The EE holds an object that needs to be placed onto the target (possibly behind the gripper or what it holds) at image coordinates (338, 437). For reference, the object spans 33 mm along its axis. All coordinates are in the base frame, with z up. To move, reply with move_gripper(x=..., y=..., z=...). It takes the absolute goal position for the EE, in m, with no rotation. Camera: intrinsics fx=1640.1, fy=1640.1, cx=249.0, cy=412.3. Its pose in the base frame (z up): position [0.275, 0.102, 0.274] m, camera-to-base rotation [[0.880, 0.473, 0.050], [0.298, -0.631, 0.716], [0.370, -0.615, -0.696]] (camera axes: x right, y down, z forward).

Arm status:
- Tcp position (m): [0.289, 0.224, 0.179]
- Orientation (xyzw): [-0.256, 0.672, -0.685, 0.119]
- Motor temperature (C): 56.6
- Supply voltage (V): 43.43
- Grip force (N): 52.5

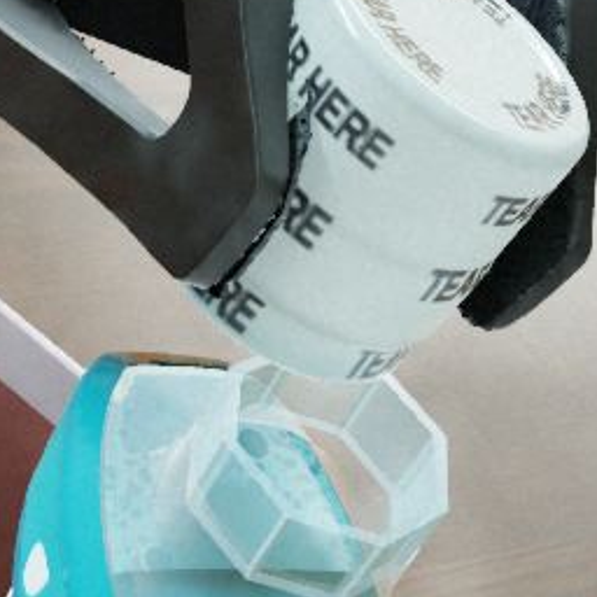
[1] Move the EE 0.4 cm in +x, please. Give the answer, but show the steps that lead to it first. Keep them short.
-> Now at [0.289, 0.224, 0.179]
Move by [0.004, 0.000, 0.000]
x: 0.289 + 0.004 = 0.293
y: 0.224 + 0.000 = 0.224
z: 0.179 + 0.000 = 0.179
Final answer: move_gripper(x=0.293, y=0.224, z=0.179)
